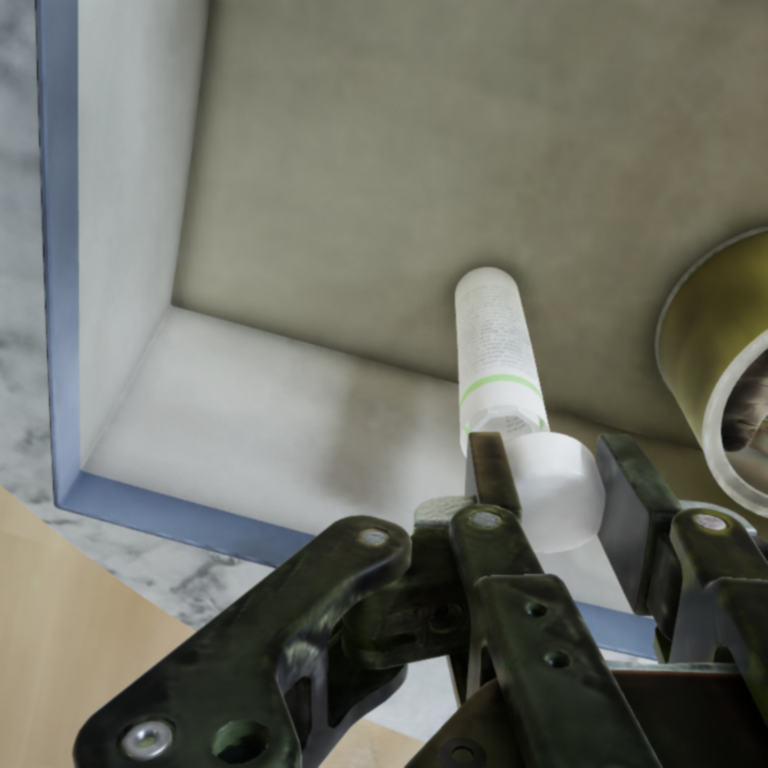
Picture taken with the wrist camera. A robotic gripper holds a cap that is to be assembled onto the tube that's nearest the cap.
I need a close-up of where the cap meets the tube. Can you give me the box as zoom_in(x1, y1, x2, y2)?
zoom_in(370, 320, 650, 600)
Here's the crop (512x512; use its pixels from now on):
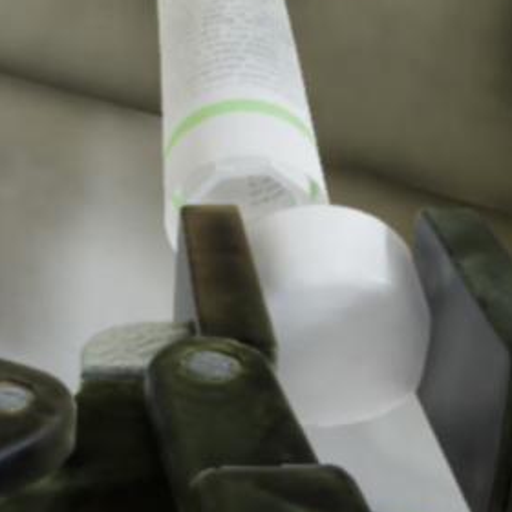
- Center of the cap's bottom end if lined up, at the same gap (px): [264, 340]
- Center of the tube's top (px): [247, 221]
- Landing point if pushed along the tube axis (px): [291, 167]

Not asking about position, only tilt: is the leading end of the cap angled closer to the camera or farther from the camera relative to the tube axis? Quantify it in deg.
1° farther
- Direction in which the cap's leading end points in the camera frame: [0.05, -0.49, 0.87]
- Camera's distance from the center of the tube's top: 20.3 cm
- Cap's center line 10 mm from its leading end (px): [326, 333]
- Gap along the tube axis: 26.7 mm

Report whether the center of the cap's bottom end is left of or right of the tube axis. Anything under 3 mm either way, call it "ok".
Right

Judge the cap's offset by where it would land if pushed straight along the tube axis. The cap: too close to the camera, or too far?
Too close

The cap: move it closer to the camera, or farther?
Farther
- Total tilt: 1°
